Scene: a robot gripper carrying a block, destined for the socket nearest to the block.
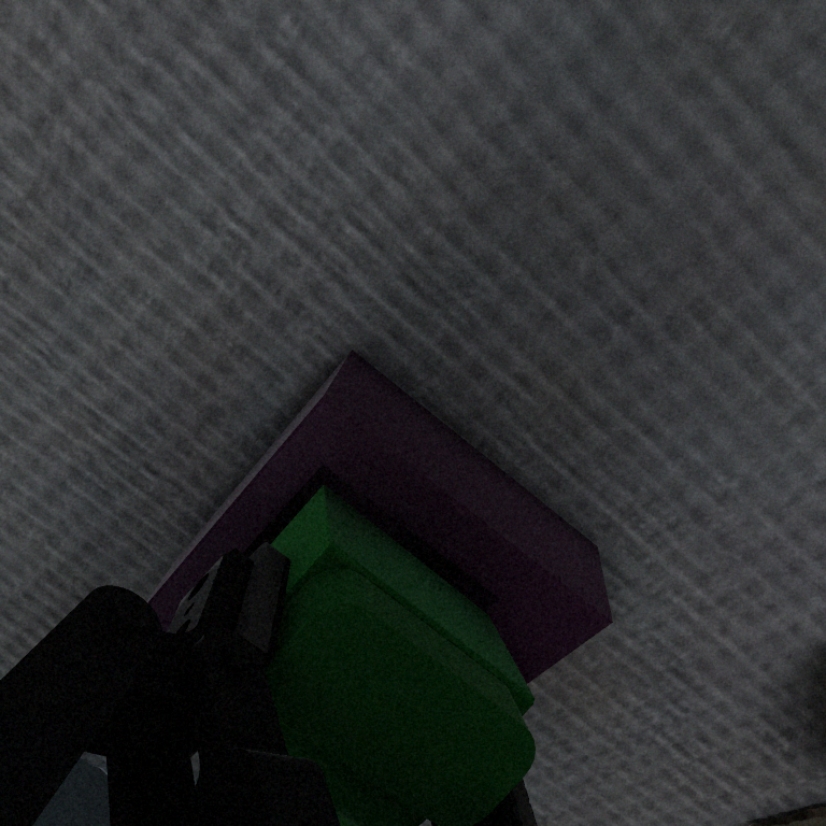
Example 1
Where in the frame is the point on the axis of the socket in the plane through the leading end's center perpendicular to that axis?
(337, 631)

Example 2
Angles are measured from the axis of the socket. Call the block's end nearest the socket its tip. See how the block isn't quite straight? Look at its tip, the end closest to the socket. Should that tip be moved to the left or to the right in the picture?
Right

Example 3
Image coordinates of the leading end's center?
(338, 632)

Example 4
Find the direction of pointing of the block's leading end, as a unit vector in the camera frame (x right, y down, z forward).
[-0.17, -0.20, 0.97]

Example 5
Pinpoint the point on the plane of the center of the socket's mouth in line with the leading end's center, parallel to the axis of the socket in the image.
(349, 596)

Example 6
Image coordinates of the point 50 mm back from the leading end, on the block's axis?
(352, 765)

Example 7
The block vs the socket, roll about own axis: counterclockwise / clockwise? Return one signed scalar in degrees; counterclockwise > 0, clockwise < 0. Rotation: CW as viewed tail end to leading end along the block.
-3

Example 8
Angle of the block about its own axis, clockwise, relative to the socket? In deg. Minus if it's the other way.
3

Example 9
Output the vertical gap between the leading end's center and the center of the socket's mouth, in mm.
14.4 mm

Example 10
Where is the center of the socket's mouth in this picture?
(349, 595)

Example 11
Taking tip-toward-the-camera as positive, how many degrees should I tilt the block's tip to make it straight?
18 degrees

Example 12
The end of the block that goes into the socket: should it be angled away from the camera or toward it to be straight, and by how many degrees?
Toward the camera, 18°
